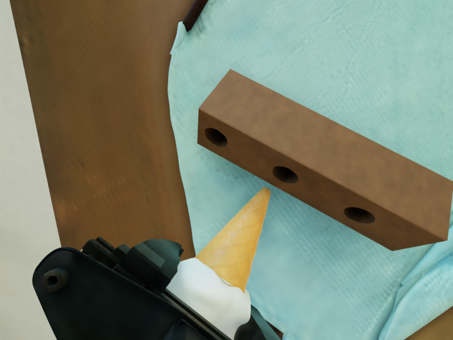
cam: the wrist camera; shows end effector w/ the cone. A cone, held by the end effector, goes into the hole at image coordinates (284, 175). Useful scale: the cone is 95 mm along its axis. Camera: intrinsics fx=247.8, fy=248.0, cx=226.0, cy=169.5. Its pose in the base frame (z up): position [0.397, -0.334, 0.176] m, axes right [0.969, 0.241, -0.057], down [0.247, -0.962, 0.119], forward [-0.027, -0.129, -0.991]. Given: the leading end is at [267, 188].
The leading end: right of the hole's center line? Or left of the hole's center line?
Left

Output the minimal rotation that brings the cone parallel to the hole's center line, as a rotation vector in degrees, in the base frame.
[-4, 2, 1]

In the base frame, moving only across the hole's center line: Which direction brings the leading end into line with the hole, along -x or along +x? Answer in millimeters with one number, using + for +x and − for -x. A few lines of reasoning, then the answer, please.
Move right ≈ 4.9 mm, along [0.96, -0.19, 0.20]
Move farther from the camera ≈ -15.7 mm, along [0.05, -0.58, -0.81]
x: 4.9 × 0.96 + -15.7 × 0.05 = 3.9 mm
Answer: 3.9

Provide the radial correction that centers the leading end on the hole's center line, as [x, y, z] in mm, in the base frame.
[3.9, 8.2, 13.7]

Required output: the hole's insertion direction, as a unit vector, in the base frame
[0.27, 0.79, -0.55]

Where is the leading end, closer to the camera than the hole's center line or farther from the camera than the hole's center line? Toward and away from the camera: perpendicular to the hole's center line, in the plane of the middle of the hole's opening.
Farther

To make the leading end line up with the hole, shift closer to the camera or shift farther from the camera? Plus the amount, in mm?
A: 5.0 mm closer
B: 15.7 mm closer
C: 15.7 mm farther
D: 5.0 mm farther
B

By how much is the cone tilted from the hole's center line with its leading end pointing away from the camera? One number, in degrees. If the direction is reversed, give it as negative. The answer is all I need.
-4

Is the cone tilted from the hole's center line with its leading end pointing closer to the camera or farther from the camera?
Closer

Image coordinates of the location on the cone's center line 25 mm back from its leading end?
[246, 226]

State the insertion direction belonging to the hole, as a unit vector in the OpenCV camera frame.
[0.48, -0.76, 0.43]

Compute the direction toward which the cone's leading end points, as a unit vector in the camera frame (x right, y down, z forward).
[0.52, -0.78, 0.36]

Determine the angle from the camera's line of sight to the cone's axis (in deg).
67

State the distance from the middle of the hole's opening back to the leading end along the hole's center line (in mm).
3.5

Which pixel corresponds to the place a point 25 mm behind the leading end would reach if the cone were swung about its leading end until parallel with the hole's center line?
[248, 226]

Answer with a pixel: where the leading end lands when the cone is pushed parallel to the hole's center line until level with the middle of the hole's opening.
[270, 183]
